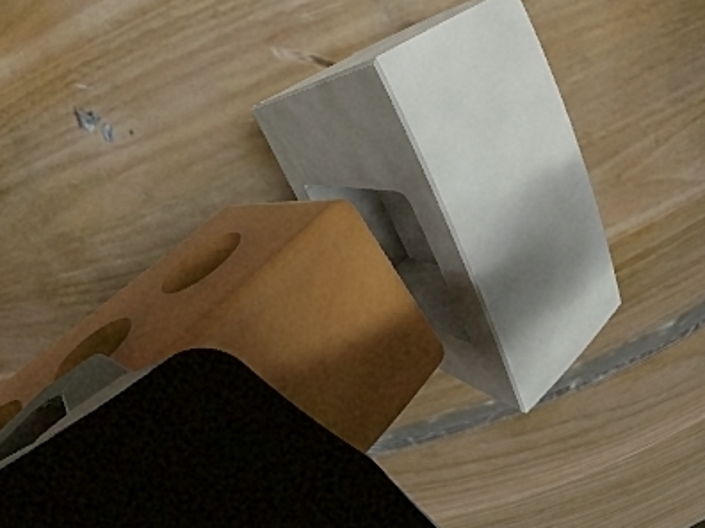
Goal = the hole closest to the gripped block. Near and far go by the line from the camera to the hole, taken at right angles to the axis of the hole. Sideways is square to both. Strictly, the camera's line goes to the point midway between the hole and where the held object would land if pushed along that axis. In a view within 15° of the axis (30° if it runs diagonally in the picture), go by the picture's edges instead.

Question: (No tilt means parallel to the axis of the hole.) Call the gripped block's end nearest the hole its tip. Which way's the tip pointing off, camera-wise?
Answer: Away from the camera.
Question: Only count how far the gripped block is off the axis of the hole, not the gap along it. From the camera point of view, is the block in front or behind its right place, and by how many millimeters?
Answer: In front, 14.0 mm
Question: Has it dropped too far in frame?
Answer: No
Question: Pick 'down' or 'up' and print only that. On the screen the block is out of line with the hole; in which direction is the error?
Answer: up
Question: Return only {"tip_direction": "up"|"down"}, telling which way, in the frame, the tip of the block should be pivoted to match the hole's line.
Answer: {"tip_direction": "down"}
